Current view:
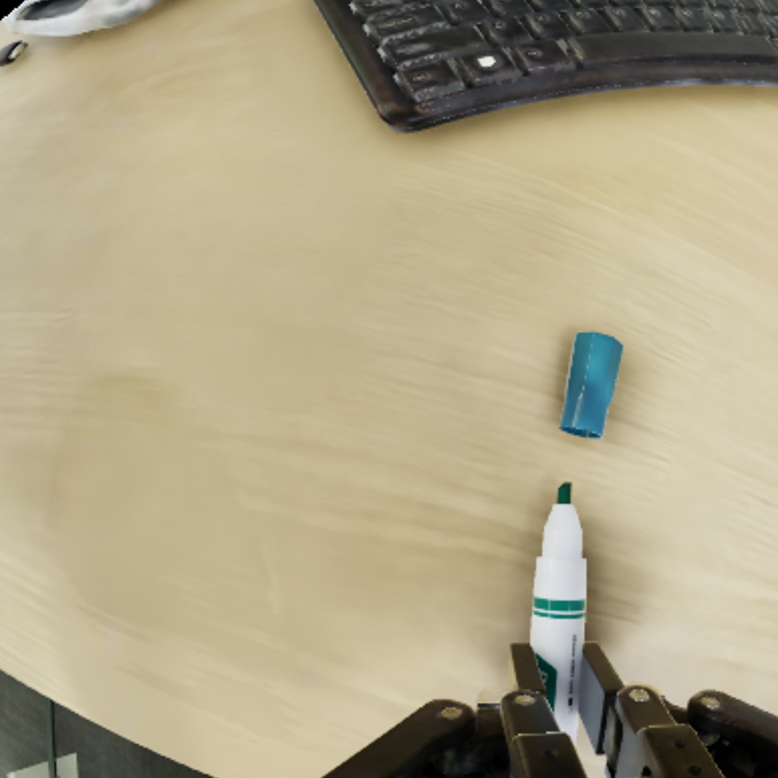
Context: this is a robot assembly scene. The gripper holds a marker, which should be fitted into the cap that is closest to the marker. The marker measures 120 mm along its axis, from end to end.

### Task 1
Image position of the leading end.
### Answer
[565, 481]

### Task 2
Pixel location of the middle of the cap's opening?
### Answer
[581, 432]

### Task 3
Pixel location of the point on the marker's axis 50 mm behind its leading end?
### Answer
[558, 635]

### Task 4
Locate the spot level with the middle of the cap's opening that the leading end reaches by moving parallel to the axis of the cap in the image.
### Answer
[576, 430]

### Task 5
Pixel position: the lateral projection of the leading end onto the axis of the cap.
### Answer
[570, 483]

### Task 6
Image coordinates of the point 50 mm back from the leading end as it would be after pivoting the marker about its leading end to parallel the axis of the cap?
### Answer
[533, 632]

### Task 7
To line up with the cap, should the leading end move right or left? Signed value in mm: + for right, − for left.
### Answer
2

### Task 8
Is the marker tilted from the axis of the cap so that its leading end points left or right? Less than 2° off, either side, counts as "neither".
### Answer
left

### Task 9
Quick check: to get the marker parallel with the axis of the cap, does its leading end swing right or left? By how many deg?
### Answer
right, 10°

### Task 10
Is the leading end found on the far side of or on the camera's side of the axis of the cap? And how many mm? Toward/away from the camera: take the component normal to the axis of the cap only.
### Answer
Unclear from this view: probably between 6 mm to the camera's side and 10 mm to the far side. A closer look or another angle would help.

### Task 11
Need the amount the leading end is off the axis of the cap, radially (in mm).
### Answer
2 mm
